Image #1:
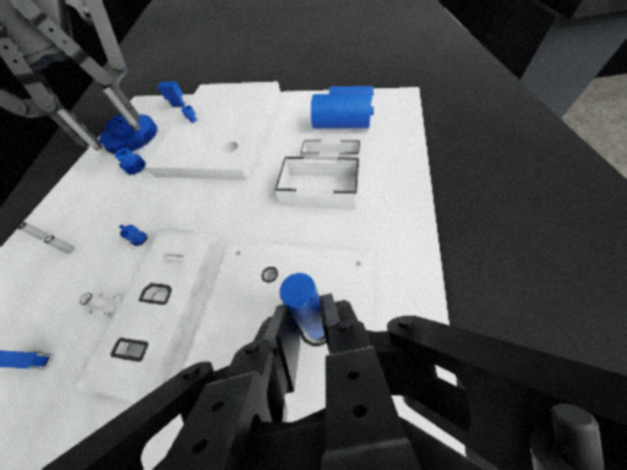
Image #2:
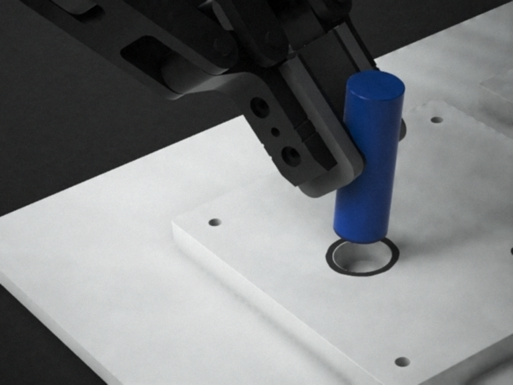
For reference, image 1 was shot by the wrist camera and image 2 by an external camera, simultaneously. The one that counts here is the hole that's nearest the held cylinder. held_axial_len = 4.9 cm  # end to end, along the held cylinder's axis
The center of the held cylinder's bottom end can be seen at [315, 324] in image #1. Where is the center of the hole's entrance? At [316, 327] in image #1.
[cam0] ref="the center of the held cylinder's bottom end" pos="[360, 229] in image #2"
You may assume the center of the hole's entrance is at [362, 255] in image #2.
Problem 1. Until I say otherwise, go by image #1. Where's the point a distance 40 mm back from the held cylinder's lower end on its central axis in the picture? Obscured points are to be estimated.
[301, 297]

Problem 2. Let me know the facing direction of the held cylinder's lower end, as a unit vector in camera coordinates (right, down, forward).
[0.17, 0.60, 0.78]

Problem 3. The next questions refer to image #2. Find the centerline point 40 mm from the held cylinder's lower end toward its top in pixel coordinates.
[373, 112]

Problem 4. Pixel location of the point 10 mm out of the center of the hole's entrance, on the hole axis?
[361, 226]

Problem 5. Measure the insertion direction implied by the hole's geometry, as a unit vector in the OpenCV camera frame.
[0.07, 0.84, 0.54]

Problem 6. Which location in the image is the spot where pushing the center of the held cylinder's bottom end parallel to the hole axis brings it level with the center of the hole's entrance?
[361, 255]

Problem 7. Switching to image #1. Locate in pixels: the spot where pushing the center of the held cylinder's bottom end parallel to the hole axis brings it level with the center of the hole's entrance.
[317, 327]

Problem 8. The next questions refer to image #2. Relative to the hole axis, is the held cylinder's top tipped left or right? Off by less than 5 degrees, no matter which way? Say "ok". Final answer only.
Right

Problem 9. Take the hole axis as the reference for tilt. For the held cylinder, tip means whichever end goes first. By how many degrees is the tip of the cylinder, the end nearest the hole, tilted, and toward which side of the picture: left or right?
7° to the left

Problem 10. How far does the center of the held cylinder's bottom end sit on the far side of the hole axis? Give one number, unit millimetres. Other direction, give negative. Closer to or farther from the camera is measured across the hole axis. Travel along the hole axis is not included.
0

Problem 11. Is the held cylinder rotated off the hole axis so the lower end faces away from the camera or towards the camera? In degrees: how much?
Away, 2 degrees
